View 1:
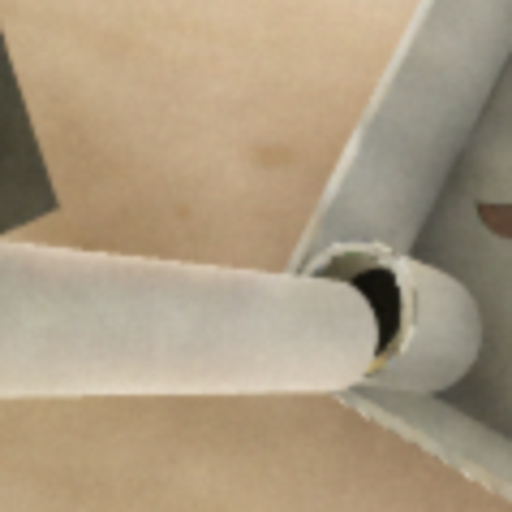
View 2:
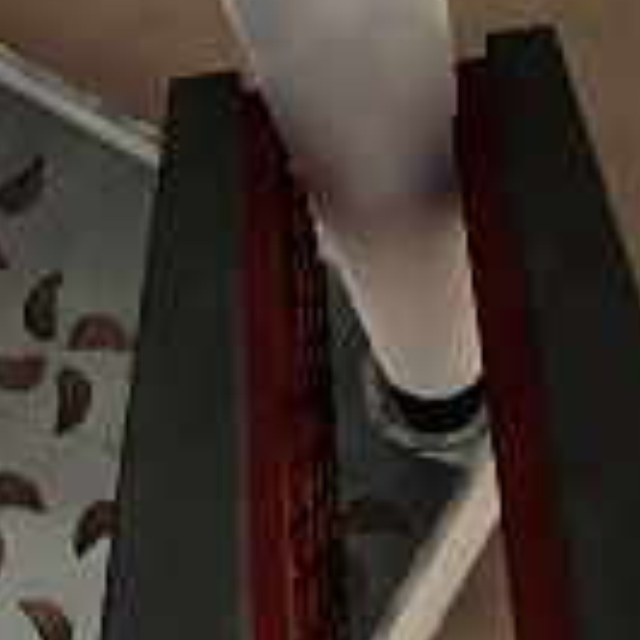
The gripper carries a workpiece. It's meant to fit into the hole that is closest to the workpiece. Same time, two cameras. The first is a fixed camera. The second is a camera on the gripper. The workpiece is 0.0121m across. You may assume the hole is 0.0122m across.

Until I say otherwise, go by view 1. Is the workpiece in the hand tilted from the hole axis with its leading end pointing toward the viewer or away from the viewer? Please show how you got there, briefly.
If it were straight, the workpiece would be seen about 25° from end-on
It's seen about 33° from end-on
Its tail end leans 33 - 25 = 8° away from the viewer, so its leading end points toward the viewer
=> toward
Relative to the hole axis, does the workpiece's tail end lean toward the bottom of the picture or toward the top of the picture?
down
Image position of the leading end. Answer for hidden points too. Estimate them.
[332, 335]
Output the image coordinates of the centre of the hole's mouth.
[350, 308]
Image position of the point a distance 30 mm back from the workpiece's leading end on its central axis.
[154, 326]
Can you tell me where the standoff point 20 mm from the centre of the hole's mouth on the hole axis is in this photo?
[272, 283]
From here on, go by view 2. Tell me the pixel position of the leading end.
[433, 343]
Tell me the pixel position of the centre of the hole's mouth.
[431, 378]
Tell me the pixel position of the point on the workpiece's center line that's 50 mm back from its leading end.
[397, 212]
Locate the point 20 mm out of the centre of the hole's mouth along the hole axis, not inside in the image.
[387, 355]
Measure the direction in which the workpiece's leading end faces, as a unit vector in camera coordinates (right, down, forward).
[0.09, 0.38, 0.92]
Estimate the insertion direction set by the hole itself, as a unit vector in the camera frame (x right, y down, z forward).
[0.25, 0.30, 0.92]
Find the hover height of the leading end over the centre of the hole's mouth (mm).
3.2 mm
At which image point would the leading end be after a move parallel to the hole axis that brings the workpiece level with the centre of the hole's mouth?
[439, 347]
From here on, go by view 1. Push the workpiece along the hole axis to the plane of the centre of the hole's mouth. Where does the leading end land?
[343, 338]
